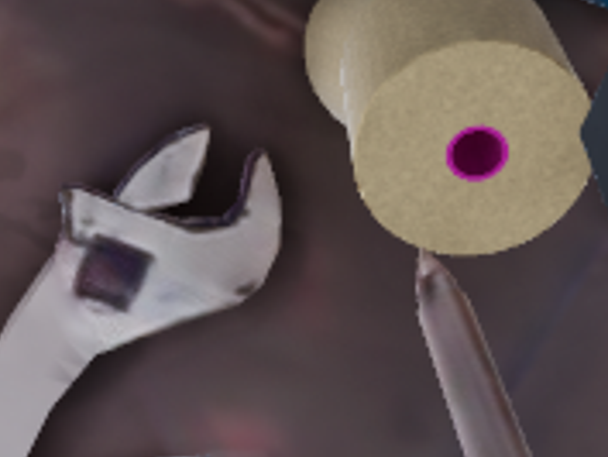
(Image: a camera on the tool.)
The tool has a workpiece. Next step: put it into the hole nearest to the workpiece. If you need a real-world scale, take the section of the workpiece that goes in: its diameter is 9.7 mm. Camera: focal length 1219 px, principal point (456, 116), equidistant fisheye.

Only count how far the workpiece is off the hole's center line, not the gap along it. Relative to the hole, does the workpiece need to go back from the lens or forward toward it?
Forward toward the lens, 11.9 mm.
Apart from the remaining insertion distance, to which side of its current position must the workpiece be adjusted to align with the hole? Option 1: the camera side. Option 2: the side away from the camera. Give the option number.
1
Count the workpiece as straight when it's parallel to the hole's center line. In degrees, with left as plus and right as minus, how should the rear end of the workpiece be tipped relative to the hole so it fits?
+4.3°
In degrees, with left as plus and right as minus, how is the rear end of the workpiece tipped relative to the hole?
-4.3°
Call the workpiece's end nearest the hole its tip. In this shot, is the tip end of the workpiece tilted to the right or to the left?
It's tilted to the left.
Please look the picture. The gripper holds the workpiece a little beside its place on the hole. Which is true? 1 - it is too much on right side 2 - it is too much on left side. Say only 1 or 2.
2
